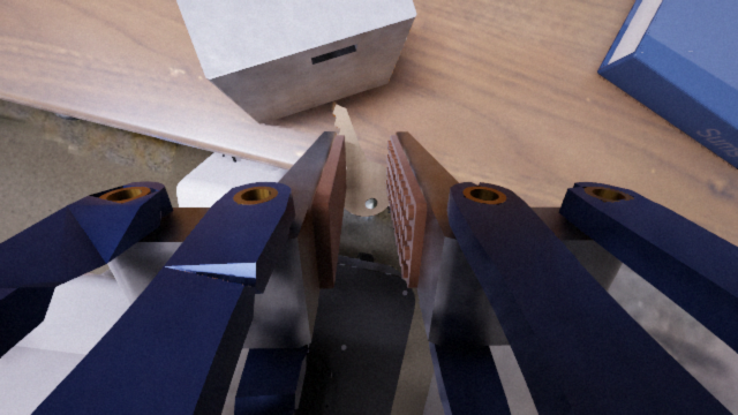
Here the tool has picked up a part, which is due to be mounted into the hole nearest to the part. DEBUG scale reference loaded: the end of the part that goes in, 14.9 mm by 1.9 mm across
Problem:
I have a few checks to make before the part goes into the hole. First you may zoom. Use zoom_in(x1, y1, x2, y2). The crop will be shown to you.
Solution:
zoom_in(180, 0, 440, 260)
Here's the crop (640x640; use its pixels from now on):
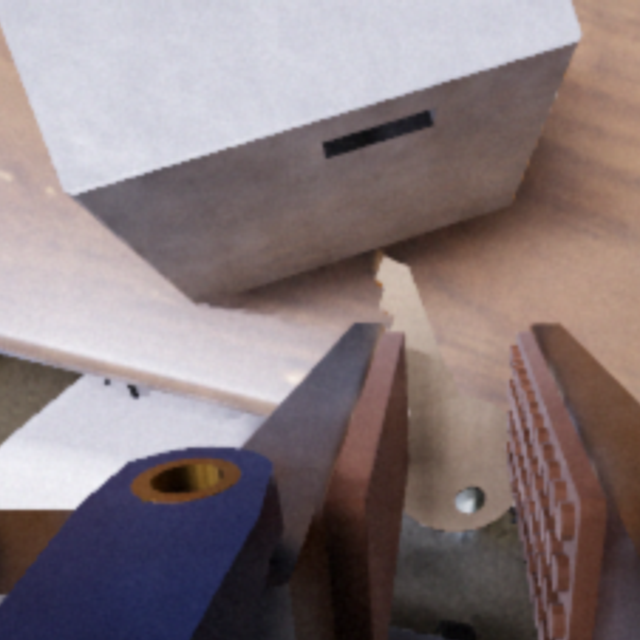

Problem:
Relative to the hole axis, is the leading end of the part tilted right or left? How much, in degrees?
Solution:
0°

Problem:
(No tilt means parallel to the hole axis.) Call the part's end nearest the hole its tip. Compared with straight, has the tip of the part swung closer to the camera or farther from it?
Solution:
farther

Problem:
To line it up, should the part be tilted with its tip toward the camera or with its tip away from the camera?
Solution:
Tilt it 10° with its tip toward the camera.

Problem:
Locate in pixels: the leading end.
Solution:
(385, 258)

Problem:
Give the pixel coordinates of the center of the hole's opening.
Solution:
(379, 134)

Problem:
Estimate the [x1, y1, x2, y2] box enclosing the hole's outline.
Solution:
[321, 107, 435, 159]

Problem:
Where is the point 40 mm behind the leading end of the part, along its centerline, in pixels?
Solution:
(466, 494)

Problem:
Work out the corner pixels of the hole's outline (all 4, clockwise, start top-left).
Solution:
(321, 142), (435, 107), (433, 125), (325, 159)

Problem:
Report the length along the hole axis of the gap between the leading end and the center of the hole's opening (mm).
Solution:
18.2 mm

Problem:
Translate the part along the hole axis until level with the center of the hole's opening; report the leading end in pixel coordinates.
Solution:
(346, 146)

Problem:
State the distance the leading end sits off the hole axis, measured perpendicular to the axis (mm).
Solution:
5.5 mm
